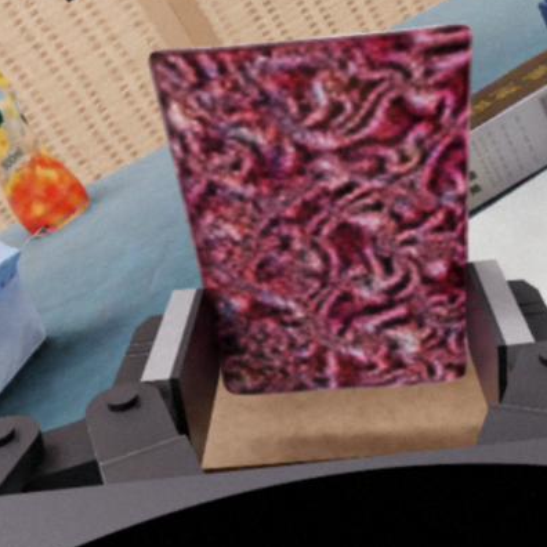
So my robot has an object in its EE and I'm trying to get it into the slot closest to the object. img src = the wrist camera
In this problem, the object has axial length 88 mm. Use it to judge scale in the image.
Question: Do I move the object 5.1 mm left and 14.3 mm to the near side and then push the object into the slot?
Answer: Yes. It's already straight, so go ahead.
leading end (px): (347, 387)
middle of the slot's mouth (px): (333, 470)
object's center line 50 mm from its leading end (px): (328, 214)
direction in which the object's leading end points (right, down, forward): [0.06, 0.82, 0.58]
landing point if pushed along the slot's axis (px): (349, 419)
